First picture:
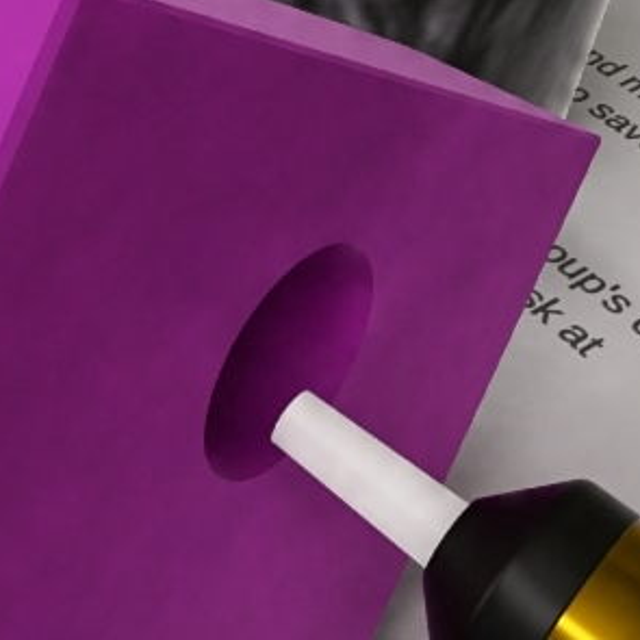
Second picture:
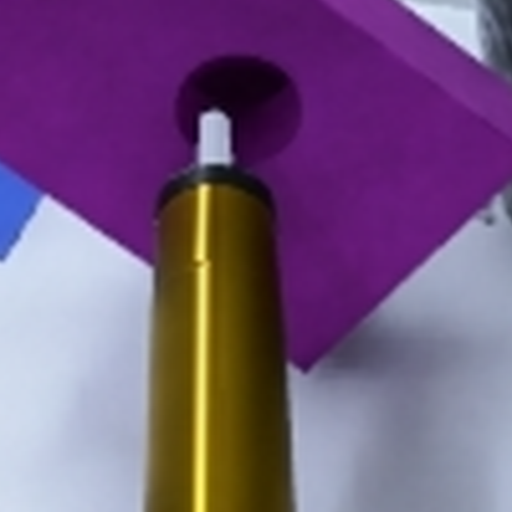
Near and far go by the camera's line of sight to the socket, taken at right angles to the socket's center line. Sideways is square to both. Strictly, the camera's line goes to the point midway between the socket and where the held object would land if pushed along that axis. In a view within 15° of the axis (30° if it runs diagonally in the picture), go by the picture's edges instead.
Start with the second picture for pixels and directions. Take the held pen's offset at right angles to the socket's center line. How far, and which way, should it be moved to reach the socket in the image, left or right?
4 mm right
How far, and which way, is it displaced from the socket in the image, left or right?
4 mm left
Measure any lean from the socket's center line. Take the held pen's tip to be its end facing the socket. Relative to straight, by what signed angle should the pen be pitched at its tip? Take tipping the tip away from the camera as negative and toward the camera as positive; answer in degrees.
-10°
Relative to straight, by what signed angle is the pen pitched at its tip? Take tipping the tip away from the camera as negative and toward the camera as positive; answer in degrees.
+10°
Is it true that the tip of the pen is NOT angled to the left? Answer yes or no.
no
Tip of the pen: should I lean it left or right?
Right.
